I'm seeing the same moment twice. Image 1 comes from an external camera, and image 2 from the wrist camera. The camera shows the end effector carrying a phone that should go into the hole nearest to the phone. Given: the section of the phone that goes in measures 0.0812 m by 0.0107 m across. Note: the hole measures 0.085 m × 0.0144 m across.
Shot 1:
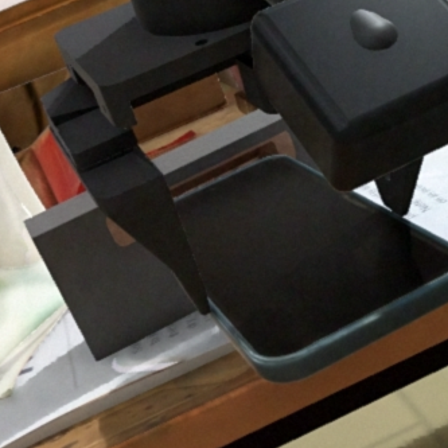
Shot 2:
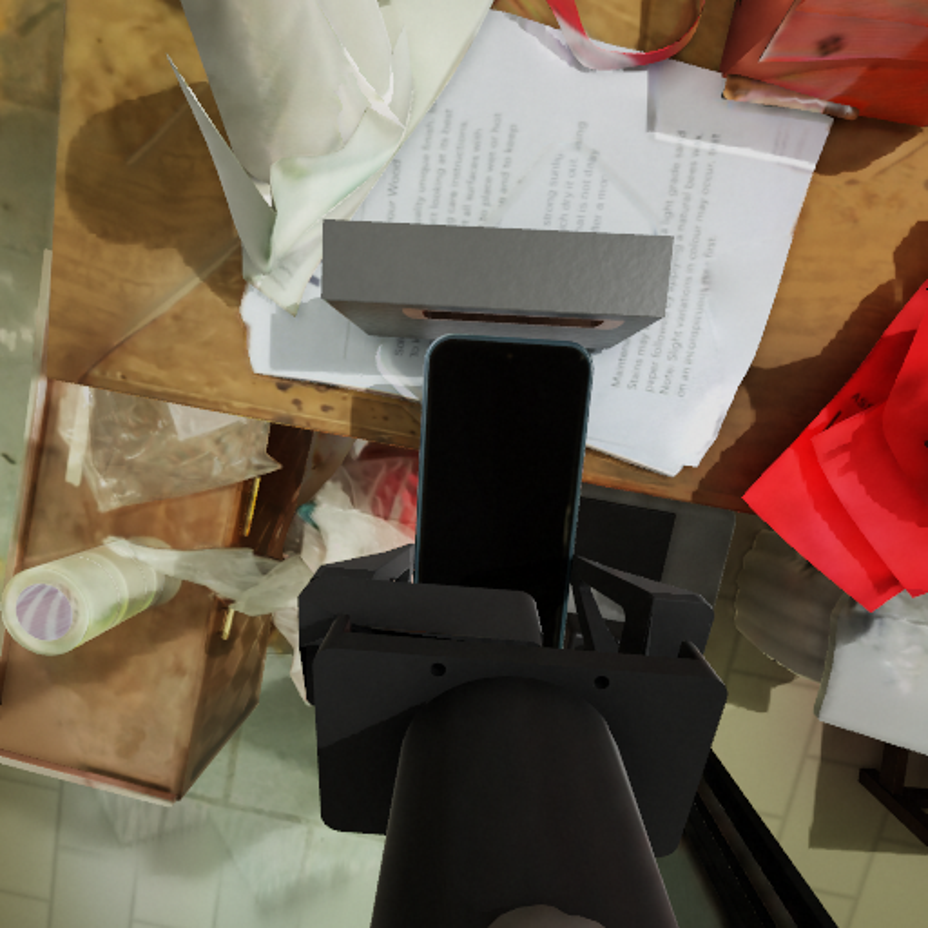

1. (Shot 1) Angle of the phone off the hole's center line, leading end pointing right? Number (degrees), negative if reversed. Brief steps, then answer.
Leading end at (210, 191)
50 mm back along its center line: (246, 220)
If it were straight, that would be at (245, 216)
The difference has a component of 1.4 px right
At about 2.15 px/mm, that's 1.4 / 2.15 = 0.7 mm
Its tail end leans asin(0.7 / 50) = 1° that way, so its leading end points left
Answer: -1

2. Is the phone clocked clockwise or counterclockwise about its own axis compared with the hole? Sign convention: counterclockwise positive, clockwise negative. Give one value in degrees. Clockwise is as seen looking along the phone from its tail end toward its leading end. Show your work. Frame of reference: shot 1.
Across its leading end, its midline runs from (150, 220) to (268, 164)
Matched to the hole, that would run from (150, 221) to (267, 163)
So it's rolled about 1° clockwise
Answer: -1

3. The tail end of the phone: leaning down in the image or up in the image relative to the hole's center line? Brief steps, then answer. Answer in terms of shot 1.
Leading end at (210, 191)
50 mm back along its center line: (246, 220)
If it were straight, that would be at (245, 216)
The difference has a component of 4.3 px down in the image
At about 2.21 px/mm, that's 4.3 / 2.21 = 1.9 mm
Its tail end leans asin(1.9 / 50) = 2° that way, so its leading end points up in the image
Answer: Down
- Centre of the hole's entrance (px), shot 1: (204, 188)
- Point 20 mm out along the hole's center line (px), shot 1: (217, 197)
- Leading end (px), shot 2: (510, 337)
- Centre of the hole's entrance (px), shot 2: (511, 319)
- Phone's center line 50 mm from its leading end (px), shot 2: (501, 441)
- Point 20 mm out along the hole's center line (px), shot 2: (508, 362)
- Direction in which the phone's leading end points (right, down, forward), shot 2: [0.06, -0.99, -0.14]
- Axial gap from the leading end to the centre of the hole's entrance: 8.6 mm
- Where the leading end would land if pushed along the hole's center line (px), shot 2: (511, 319)
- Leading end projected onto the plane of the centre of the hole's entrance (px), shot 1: (204, 188)
